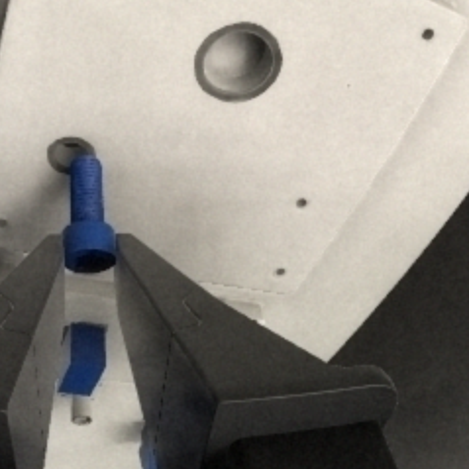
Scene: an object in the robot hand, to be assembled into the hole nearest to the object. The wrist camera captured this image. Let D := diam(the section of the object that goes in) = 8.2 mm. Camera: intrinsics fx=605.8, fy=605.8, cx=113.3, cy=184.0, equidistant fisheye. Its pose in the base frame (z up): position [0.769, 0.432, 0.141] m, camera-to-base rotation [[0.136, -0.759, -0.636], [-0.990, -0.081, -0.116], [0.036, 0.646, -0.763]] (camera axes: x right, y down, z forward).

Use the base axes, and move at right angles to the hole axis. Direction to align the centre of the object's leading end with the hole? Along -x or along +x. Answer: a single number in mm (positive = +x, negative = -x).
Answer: 0
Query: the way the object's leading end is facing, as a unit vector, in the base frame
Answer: [0.25, 0.06, -0.97]
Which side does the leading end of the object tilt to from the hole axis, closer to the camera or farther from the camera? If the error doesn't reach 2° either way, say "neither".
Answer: closer
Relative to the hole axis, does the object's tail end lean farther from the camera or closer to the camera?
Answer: farther
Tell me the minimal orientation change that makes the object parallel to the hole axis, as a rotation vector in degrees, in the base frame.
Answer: [-3, 15, 0]
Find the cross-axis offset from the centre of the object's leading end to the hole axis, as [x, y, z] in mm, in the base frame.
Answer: [-0.3, 3.7, 0.0]
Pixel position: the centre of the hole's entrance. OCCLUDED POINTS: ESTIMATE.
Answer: (71, 156)
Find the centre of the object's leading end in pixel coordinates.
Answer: (85, 164)
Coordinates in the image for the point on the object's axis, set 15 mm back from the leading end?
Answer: (87, 214)
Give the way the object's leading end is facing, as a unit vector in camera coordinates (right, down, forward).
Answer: [-0.06, -0.82, 0.57]
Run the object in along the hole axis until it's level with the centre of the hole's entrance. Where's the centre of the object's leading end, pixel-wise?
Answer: (85, 156)
